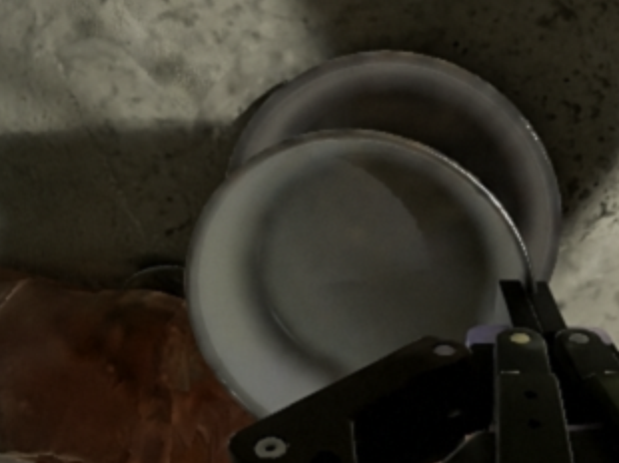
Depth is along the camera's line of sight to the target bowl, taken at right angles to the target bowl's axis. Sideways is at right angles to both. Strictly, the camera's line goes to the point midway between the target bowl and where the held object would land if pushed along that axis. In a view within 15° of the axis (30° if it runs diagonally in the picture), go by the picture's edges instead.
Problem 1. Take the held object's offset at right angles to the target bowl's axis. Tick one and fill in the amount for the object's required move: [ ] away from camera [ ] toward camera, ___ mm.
Toward camera, 12.7 mm
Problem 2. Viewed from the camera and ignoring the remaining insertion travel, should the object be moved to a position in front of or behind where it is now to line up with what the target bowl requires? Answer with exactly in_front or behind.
in_front
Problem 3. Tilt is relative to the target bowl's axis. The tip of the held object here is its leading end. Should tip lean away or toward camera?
toward
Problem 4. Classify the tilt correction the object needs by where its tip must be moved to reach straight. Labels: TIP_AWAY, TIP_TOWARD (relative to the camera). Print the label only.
TIP_TOWARD
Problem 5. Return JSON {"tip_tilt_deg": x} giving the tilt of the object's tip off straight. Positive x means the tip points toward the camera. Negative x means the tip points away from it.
{"tip_tilt_deg": -2}
